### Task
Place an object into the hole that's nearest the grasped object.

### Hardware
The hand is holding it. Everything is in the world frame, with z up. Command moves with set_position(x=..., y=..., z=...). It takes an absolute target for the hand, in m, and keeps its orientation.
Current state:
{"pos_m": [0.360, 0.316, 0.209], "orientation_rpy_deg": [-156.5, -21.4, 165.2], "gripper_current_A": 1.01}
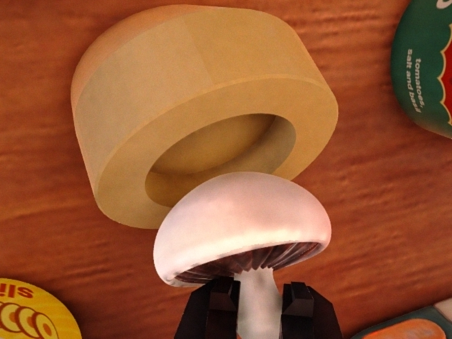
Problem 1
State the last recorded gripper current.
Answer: 1.01 A
